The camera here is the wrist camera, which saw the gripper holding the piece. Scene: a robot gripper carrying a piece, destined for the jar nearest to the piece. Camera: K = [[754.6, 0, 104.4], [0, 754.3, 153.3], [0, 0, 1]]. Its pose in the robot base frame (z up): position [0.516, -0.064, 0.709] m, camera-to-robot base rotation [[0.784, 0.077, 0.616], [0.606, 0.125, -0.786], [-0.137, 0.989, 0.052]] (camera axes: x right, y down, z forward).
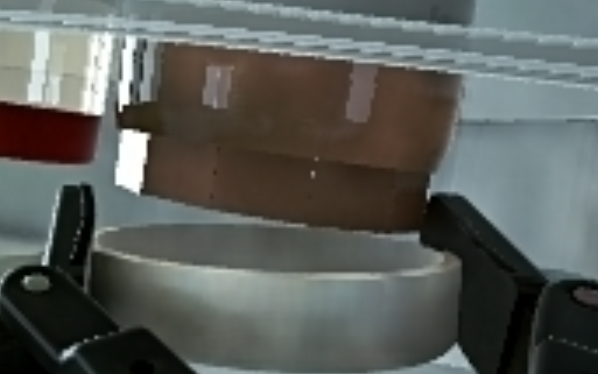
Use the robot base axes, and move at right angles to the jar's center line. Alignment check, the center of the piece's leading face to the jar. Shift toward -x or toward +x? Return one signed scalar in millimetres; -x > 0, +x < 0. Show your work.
Move to the right ≈ -1.0 mm, along [0.64, 0.77, 0.00]
Move away from the viewer ≈ 17.2 mm, along [0.77, -0.64, 0.00]
x: -1.0 × 0.64 + 17.2 × 0.77 = 12.6 mm
So: -12.6
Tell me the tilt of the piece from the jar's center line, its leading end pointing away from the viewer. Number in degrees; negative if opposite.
0
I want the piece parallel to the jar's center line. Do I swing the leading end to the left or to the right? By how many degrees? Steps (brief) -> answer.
Leading end at (261, 243)
10 mm back along its center line: (259, 291)
If it were straight, that would be at (253, 291)
The difference has a component of 5.7 px to the right
At about 5.01 px/mm, that's 5.7 / 5.01 = 1.1 mm
Its back end leans asin(1.1 / 10) = 6° that way, so its leading end points to the left
So: 6 degrees right
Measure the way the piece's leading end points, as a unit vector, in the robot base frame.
[-0.07, -0.09, -0.99]
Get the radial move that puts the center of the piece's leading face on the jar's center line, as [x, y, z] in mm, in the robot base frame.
[12.6, -11.7, 0.0]
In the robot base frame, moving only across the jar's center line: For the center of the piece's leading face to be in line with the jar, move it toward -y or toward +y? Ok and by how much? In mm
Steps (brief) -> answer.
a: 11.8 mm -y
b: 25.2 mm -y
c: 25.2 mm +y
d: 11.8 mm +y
Move to the right ≈ -1.0 mm, along [0.64, 0.77, 0.00]
Move away from the viewer ≈ 17.2 mm, along [0.77, -0.64, 0.00]
y: -1.0 × 0.77 + 17.2 × -0.64 = -11.8 mm
So: a
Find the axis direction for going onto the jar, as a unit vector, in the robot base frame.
[0.00, 0.00, -1.00]
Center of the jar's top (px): (262, 203)
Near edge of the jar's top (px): (259, 218)
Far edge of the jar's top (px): (264, 192)
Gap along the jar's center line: 6.7 mm
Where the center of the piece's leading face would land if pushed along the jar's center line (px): (265, 211)
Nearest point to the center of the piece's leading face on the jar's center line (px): (258, 232)
